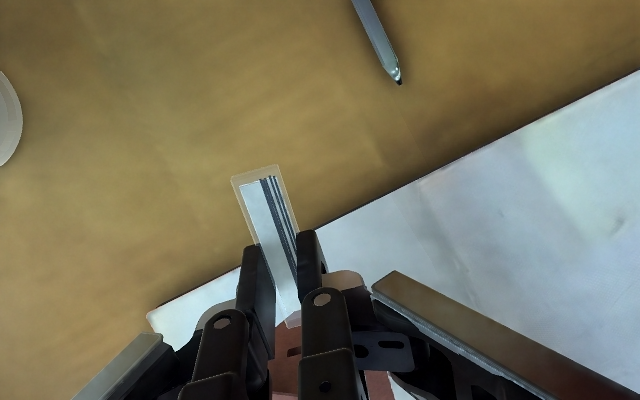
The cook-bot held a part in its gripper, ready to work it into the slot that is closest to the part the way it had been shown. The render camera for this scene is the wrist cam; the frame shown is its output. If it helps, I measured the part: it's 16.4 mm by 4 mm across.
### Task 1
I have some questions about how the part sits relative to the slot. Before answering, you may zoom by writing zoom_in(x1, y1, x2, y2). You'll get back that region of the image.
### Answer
zoom_in(200, 140, 460, 400)
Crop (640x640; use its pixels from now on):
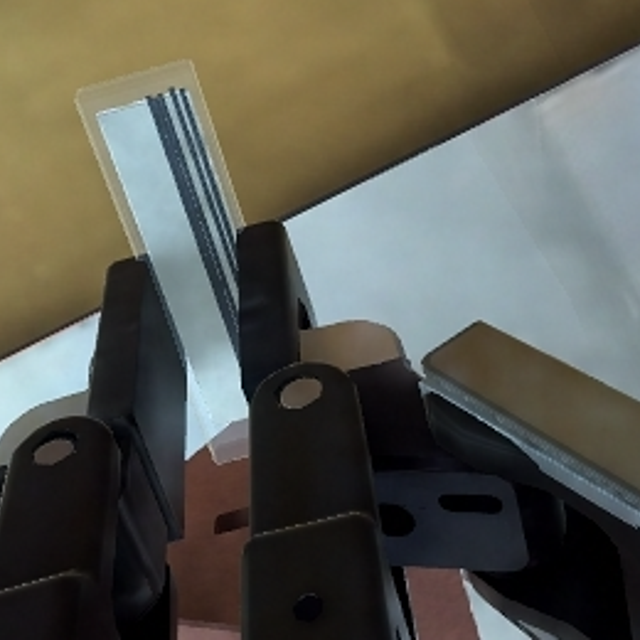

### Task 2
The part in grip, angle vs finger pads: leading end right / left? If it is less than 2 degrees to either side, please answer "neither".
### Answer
neither

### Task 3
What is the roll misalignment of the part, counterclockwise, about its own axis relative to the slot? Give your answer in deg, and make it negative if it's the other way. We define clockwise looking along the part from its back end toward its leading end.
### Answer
1

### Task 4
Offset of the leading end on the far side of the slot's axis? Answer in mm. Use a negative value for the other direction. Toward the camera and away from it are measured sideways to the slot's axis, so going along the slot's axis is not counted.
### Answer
8

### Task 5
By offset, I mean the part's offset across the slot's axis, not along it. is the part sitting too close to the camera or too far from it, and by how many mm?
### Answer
too far from the camera, 8 mm

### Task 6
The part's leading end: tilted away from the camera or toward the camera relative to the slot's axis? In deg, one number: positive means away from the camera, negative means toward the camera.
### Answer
16

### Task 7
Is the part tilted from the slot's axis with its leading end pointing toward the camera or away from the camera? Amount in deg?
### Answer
away, 16 degrees

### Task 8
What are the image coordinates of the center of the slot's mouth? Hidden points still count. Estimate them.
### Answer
[270, 510]

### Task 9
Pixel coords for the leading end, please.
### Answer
[263, 445]

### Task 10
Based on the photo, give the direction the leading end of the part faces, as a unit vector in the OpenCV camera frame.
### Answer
[0.25, 0.87, 0.43]

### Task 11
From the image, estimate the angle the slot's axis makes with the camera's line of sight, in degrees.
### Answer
62 degrees
